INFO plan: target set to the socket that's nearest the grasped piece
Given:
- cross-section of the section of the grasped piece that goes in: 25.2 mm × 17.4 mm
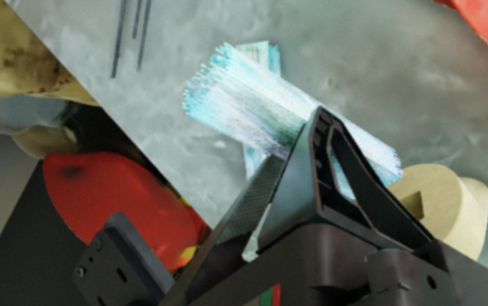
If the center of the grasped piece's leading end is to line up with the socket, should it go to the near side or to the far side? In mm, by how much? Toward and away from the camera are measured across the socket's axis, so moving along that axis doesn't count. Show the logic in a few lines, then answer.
Leading end at (381, 179), socket at (398, 214)
Gap along the axis ≈ 19.8 mm
Pushed straight in, it lands at (403, 205)
Its miss has a component of 3.3 px to the far side
Scale that way ≈ 1.26 px/mm
Offset = 3.3 / 1.26 = 2.6 mm
Answer: 2.6 mm to the near side
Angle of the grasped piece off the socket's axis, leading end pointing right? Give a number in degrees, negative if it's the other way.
15
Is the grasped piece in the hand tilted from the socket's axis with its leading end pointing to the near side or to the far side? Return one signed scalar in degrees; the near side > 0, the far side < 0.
-12
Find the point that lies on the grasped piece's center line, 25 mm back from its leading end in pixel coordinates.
(345, 158)
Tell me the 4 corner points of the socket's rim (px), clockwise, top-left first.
(375, 212), (420, 189), (424, 217), (375, 240)
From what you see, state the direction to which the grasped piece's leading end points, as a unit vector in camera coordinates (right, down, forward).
[0.72, 0.46, 0.52]
